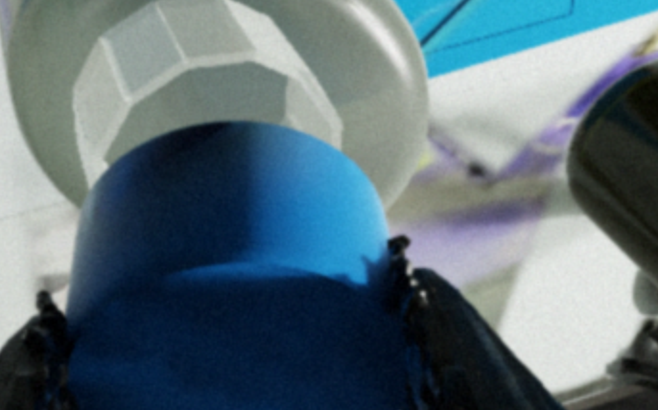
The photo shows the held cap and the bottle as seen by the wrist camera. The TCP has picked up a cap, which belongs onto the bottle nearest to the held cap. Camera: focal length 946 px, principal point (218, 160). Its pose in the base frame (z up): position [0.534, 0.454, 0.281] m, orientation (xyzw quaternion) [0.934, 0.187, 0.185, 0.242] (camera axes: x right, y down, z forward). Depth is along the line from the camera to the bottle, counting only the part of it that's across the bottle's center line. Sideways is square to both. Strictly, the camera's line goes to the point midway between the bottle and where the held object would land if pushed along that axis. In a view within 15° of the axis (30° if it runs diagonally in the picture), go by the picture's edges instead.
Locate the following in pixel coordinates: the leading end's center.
(231, 246)

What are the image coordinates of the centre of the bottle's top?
(220, 169)

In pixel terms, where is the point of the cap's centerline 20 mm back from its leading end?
(238, 375)

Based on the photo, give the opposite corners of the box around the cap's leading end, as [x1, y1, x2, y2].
[76, 120, 385, 350]

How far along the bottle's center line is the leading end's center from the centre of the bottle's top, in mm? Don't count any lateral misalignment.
6 mm

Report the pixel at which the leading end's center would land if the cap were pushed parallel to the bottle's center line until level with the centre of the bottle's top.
(219, 218)

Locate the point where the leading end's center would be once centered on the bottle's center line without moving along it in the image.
(233, 196)

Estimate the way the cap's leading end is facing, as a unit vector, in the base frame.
[0.16, 0.18, -0.97]

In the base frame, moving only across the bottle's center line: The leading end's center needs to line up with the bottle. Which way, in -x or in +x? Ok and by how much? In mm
-x, 3 mm

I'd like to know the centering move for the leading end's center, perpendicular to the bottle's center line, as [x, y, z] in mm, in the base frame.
[-3.3, 6.8, 0.0]

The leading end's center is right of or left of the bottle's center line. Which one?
Left

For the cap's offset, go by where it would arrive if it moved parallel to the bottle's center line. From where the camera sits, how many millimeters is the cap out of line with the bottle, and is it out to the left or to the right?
3 mm, to the left

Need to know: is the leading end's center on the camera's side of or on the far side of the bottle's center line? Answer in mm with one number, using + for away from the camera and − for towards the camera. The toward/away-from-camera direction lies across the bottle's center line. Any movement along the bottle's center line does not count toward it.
7

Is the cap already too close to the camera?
No

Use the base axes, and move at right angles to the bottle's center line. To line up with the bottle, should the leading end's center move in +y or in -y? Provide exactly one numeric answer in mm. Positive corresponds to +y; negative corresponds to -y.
7

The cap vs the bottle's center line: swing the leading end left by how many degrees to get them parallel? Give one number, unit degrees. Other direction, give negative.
14

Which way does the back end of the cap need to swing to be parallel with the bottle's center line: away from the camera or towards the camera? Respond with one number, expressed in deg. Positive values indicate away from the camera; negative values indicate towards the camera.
0
